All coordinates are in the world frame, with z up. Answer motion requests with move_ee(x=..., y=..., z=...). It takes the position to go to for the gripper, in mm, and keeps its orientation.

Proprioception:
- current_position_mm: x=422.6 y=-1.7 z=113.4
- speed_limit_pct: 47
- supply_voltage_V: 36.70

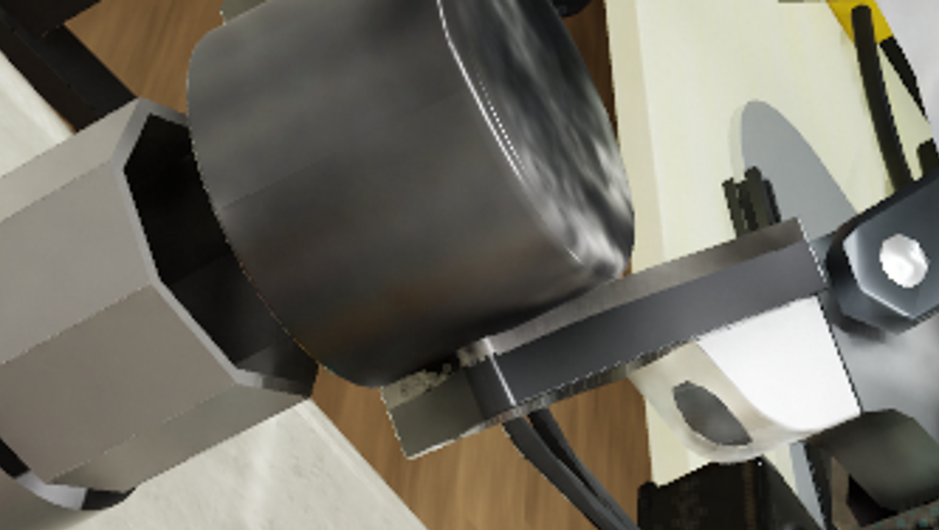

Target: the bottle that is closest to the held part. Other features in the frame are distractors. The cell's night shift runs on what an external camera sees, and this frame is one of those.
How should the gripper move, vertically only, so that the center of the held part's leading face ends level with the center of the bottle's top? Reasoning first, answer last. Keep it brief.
Now at x=422.6 y=-1.7 z=113.4
Move by x=0.0 y=0.0 z=-6.2
x: 422.6 + 0.0 = 422.6
y: -1.7 + 0.0 = -1.7
z: 113.4 - 6.2 = 107.2
So: move_ee(x=422.6, y=-1.7, z=107.2)
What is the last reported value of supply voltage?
36.70 V
